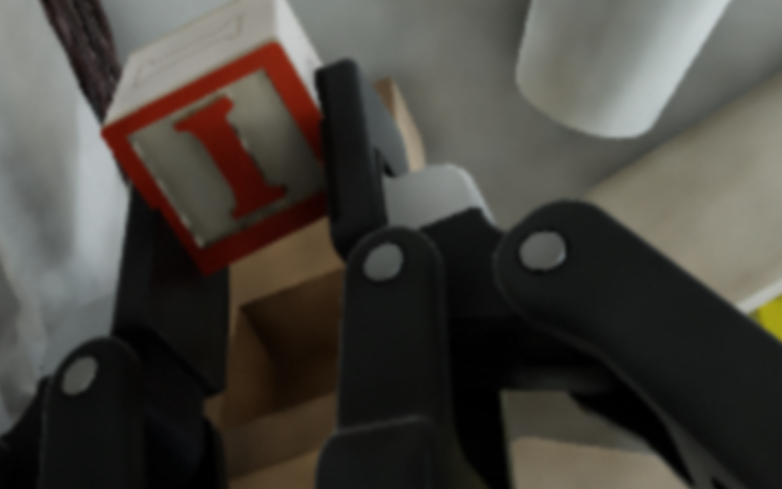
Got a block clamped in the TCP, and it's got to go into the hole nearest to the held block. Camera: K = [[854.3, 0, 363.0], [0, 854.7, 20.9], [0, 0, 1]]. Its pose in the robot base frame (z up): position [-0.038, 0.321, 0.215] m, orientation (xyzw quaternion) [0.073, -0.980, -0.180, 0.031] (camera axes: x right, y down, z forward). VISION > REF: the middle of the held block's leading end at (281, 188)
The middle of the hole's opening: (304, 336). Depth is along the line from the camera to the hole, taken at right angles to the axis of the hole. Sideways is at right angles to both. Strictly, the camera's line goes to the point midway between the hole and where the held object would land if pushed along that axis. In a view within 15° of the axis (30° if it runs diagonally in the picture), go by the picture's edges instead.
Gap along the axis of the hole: 26.9 mm
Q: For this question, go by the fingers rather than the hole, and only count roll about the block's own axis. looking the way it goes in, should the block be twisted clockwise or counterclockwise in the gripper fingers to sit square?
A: clockwise
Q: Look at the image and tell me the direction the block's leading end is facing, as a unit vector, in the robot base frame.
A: [-0.57, 0.82, -0.01]
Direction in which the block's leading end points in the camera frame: [0.44, 0.83, 0.34]
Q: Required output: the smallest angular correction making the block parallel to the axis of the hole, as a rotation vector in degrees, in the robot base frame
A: [0, 0, -3]
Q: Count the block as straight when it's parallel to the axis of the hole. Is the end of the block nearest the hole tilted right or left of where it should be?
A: right
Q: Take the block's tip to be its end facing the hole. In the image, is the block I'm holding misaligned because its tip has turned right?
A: Yes
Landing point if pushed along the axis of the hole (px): (344, 304)
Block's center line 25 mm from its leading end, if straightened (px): (214, 66)
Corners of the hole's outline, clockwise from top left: (238, 305), (378, 253), (385, 374), (216, 433)
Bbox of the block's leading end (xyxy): [200, 112, 368, 279]
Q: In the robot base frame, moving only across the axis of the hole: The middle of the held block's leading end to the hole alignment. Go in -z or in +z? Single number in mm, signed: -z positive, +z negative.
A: -4.5
